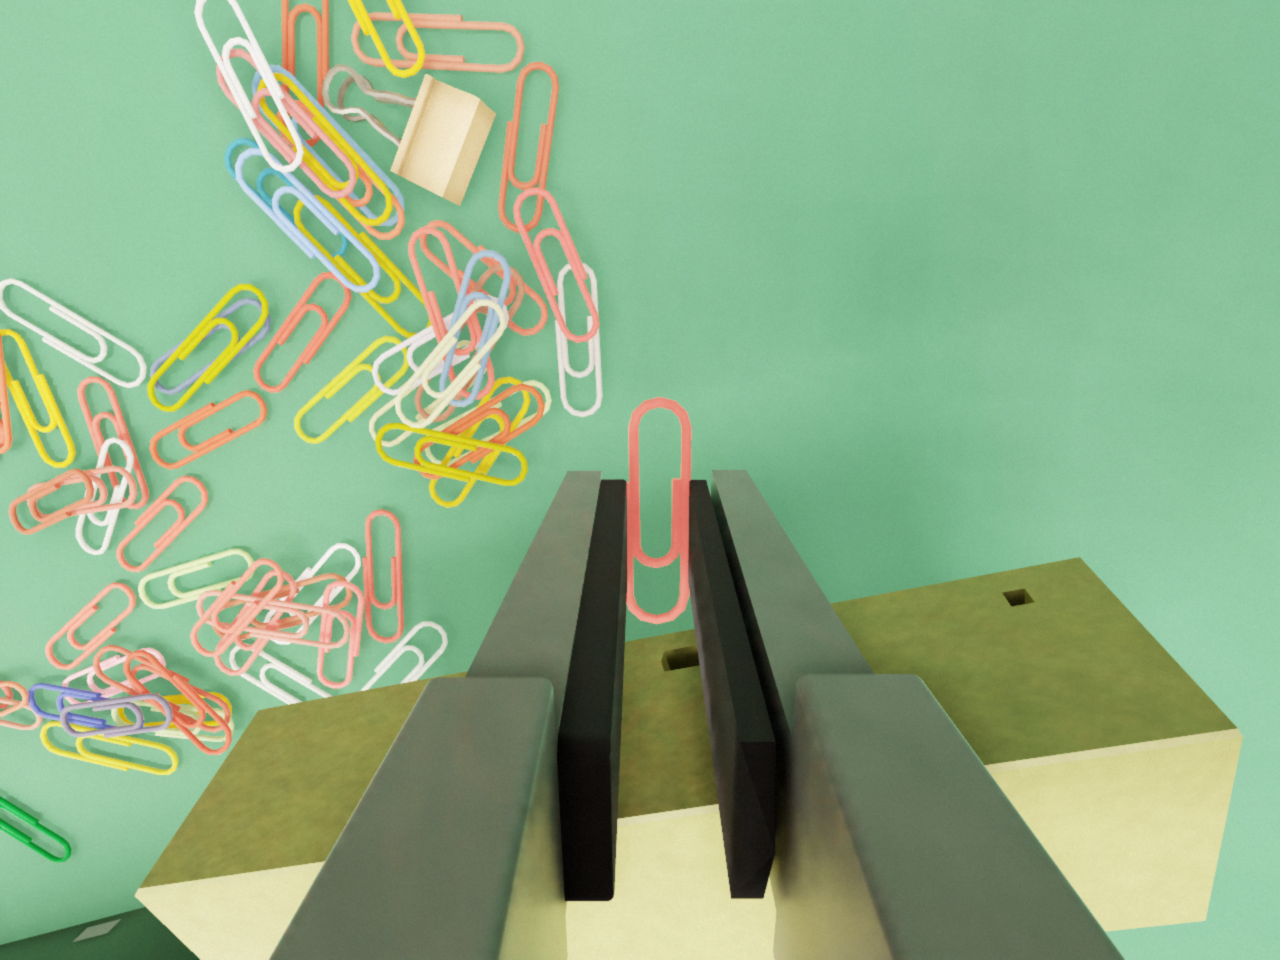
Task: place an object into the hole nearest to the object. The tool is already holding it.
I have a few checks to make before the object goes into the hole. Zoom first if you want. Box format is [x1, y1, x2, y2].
[480, 390, 820, 730]
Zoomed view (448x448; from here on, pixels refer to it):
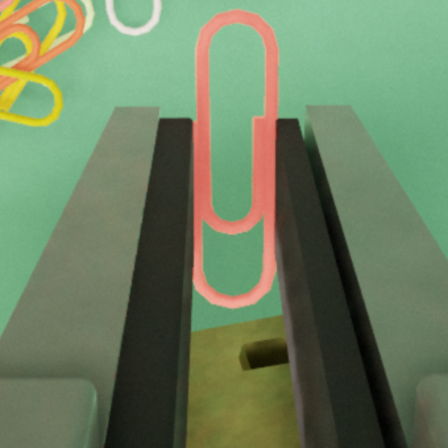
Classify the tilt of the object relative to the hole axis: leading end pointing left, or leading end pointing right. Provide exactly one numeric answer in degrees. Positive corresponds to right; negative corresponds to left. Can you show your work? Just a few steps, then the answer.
Leading end at (233, 308)
20 mm back along its center line: (232, 96)
If it were straight, that would be at (172, 125)
The difference has a component of 66.1 px right
At about 11.71 px/mm, that's 66.1 / 11.71 = 5.6 mm
Its back end leans asin(5.6 / 20) = 16° that way, so its leading end points left
Answer: -16
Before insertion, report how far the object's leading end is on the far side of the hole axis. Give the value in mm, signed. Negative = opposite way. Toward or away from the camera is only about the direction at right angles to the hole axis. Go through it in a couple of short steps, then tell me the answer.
Leading end at (233, 308), hole at (293, 348)
Gap along the axis ≈ 6.1 mm
Pushed straight in, it lands at (248, 356)
Its miss has a component of 5.6 px away from the camera
Scale that way ≈ 7.26 px/mm
Offset = 5.6 / 7.26 = 0.8 mm
Answer: +0.8
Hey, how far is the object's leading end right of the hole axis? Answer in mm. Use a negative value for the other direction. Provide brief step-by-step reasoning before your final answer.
Leading end at (233, 308), hole at (293, 348)
Gap along the axis ≈ 6.1 mm
Pushed straight in, it lands at (248, 356)
Its miss has a component of 44.6 px left
Scale that way ≈ 10.48 px/mm
Offset = 44.6 / 10.48 = 4.3 mm
Answer: -4.3
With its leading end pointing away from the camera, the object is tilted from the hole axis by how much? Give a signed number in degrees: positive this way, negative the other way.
-15
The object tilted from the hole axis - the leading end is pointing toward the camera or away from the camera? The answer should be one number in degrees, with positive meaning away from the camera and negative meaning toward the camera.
-15
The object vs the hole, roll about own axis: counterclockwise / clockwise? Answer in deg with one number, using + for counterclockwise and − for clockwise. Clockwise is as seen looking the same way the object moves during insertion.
+3
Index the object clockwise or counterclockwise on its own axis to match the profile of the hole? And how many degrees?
Clockwise, 3°
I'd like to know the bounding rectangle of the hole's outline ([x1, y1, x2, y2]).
[238, 326, 348, 370]
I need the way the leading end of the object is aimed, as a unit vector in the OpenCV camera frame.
[0.01, 0.98, 0.20]
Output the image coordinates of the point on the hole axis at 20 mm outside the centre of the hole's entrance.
(241, 175)
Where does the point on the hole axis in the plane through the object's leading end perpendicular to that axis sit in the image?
(278, 299)
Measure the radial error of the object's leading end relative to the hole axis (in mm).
4.3 mm
